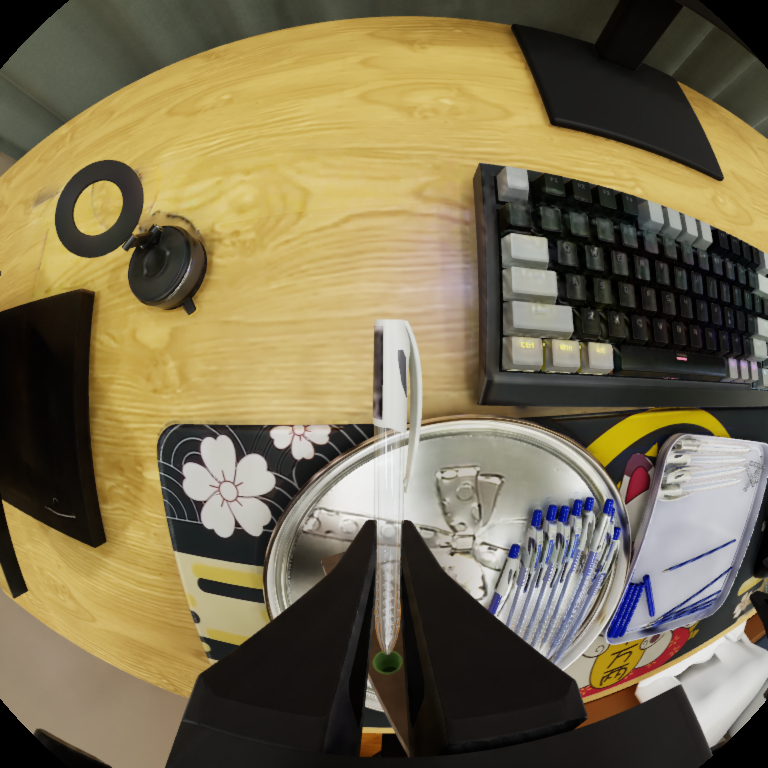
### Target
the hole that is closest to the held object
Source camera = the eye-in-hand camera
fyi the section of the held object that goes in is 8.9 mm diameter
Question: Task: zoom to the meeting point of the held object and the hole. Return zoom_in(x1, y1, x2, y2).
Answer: zoom_in(310, 590, 420, 700)
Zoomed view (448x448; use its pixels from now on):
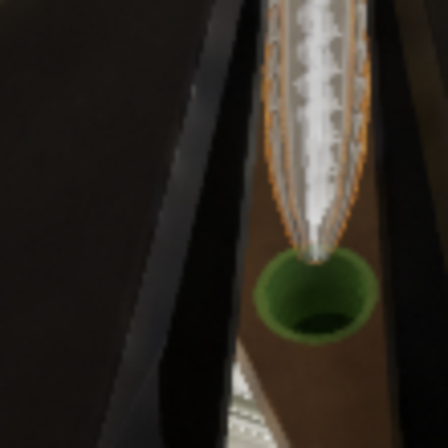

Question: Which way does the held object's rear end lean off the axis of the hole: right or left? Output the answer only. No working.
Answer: Right

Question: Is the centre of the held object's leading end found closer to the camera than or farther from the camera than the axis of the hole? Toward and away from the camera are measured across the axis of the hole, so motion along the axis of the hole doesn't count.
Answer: Farther

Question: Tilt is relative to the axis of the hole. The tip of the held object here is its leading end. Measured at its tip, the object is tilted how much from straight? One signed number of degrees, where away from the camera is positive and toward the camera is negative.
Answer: -7.7°

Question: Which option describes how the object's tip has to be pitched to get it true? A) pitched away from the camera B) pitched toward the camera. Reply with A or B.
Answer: A

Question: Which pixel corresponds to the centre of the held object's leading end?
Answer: (314, 252)

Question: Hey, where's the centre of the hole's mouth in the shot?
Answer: (316, 292)

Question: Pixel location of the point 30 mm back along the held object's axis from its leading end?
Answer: (317, 70)

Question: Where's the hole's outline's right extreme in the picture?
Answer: (367, 283)

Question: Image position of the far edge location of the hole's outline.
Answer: (307, 252)

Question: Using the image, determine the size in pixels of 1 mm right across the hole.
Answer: 10.1

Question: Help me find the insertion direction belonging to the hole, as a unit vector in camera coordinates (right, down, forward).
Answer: [0.09, 0.94, 0.33]

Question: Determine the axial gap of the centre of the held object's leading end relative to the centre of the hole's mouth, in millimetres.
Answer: 0.5 mm

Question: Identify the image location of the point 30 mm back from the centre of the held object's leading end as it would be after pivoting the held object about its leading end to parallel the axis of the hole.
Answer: (286, 109)

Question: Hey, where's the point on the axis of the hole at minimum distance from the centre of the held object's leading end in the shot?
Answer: (315, 290)

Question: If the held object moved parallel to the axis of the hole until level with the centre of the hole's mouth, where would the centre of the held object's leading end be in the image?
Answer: (314, 254)
